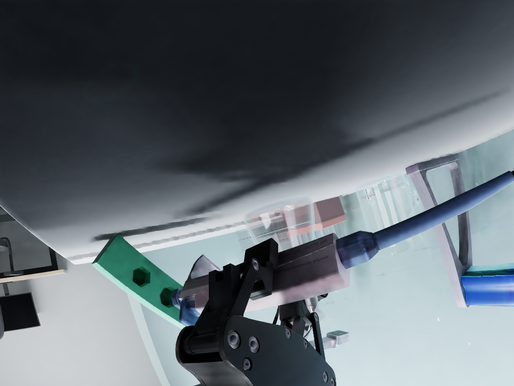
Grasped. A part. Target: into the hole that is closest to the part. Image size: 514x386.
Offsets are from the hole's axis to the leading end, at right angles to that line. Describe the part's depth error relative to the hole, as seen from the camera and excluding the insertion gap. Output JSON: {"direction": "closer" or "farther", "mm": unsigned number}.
{"direction": "closer", "mm": 1.8}
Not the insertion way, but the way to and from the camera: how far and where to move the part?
1.8 mm farther from the camera
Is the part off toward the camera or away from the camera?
toward the camera
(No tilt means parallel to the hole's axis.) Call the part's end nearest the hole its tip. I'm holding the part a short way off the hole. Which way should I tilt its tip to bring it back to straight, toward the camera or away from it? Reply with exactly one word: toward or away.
away
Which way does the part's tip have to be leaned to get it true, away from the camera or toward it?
Away
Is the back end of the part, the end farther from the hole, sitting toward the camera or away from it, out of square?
Away from it
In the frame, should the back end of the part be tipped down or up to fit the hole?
down
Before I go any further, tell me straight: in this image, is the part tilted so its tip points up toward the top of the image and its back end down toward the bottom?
No
